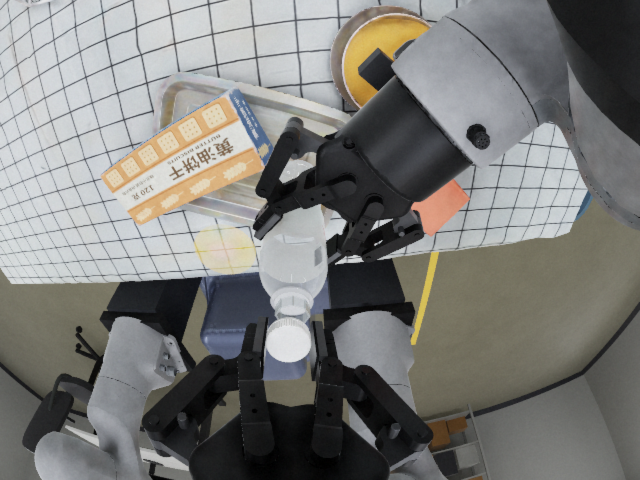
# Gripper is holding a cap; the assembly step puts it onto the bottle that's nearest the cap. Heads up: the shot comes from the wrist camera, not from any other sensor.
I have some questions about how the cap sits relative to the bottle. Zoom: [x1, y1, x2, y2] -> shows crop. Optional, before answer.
[240, 260, 340, 360]
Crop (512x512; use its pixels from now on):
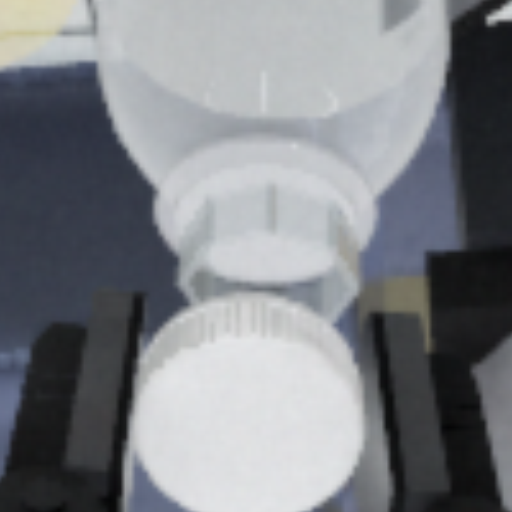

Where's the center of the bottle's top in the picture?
(269, 286)

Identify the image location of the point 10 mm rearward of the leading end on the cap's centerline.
(248, 428)

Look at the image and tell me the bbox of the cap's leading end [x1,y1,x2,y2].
[139, 291, 358, 475]

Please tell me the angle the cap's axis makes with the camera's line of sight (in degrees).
32

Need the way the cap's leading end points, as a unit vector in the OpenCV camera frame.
[-0.09, -0.24, 0.97]

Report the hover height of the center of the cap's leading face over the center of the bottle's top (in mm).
11.9

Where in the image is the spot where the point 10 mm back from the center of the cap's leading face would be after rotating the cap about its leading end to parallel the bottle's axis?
(246, 450)

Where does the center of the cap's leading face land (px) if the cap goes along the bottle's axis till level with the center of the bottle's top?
(251, 316)

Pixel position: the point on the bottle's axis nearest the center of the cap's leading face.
(267, 357)

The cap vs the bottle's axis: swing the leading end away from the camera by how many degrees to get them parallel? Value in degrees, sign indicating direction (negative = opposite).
-24

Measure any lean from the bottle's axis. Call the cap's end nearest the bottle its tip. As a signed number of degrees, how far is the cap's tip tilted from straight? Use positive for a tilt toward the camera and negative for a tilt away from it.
-24°

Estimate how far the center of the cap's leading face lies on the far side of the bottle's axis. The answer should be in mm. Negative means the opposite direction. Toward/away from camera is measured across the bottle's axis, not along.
7.1

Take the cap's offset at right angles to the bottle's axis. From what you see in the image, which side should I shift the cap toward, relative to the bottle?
The right

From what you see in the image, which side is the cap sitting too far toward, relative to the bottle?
The left
